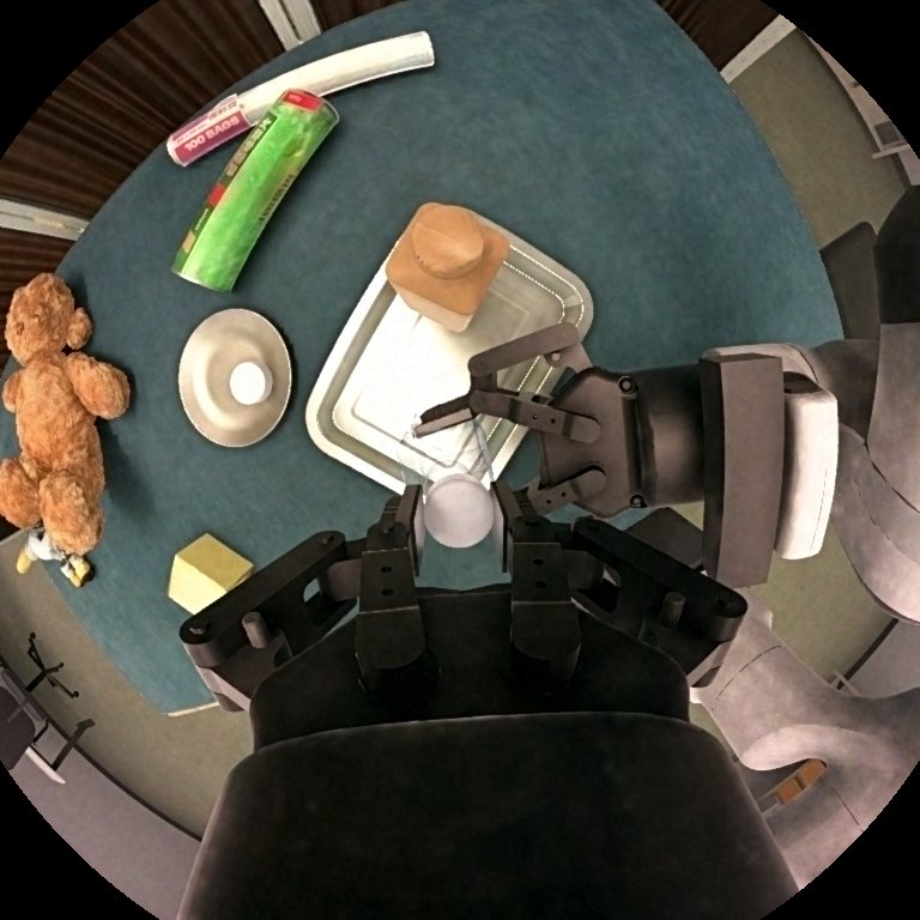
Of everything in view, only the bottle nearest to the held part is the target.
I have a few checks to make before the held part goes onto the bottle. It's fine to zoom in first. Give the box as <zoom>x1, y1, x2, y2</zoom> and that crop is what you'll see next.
<zoom>380, 390, 540, 550</zoom>
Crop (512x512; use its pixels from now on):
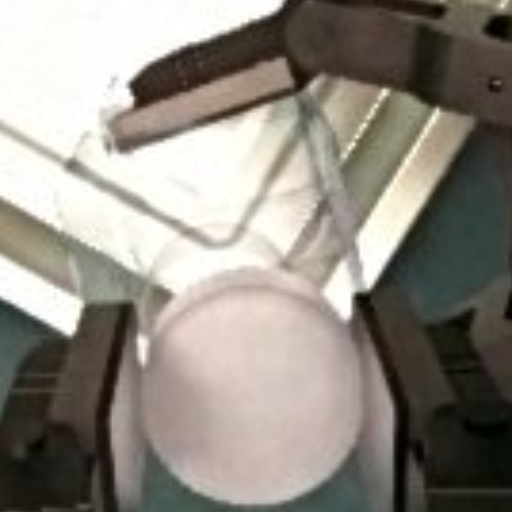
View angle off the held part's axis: 14°

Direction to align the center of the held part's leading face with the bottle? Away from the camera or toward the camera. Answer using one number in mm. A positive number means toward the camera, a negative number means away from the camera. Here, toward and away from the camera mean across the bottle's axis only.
2.4

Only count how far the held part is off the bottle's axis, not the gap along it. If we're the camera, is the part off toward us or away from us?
away from us
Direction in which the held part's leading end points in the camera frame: [-0.03, -0.12, 0.99]

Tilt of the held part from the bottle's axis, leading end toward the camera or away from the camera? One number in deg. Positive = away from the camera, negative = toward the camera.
8

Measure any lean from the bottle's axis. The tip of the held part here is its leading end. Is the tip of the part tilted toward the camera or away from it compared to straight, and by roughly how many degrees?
Away from the camera, 8°

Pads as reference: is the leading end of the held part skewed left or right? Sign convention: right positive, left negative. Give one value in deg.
0
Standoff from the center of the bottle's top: 28.2 mm
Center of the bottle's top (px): (219, 291)
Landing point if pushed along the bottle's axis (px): (244, 304)
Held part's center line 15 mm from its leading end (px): (253, 398)
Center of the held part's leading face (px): (250, 370)
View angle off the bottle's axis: 18°

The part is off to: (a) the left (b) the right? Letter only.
b

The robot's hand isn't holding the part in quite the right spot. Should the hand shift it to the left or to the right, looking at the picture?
It should shift it to the left.
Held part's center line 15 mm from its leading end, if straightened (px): (254, 414)
